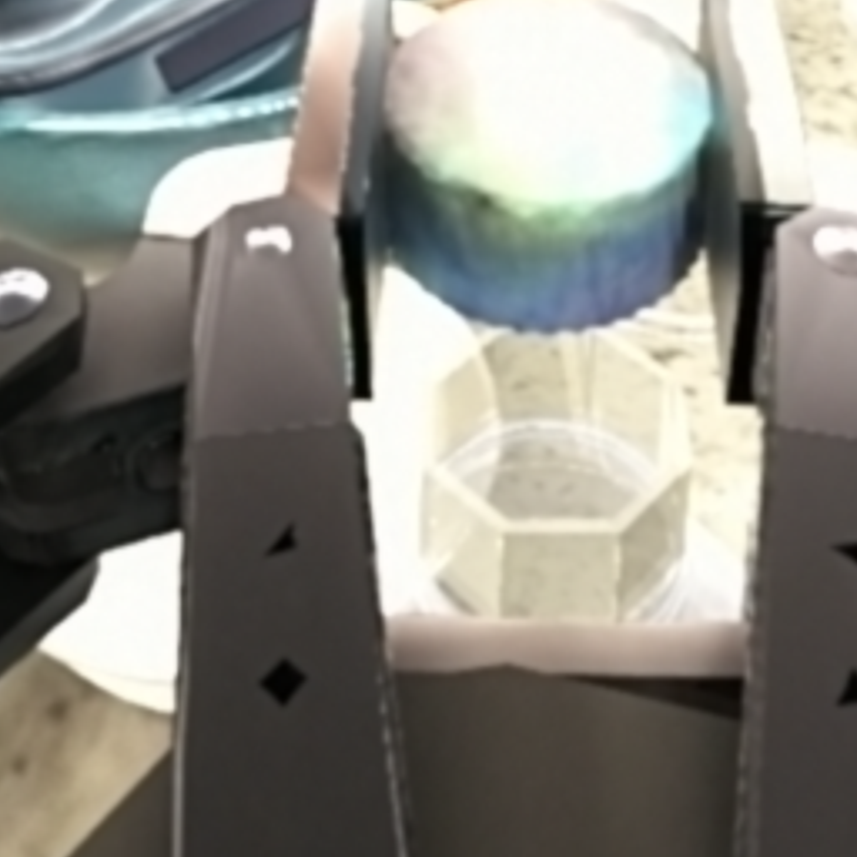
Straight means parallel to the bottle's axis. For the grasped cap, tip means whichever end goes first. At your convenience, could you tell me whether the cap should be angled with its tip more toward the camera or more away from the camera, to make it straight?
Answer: Toward
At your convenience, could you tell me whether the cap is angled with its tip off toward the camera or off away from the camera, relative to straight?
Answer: Away
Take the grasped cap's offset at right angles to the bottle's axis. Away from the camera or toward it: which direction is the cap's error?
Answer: Away from the camera.
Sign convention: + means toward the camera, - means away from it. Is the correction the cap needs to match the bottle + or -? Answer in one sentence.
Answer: The correction is +.
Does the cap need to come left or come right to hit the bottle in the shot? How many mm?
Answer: Right, 2.0 mm
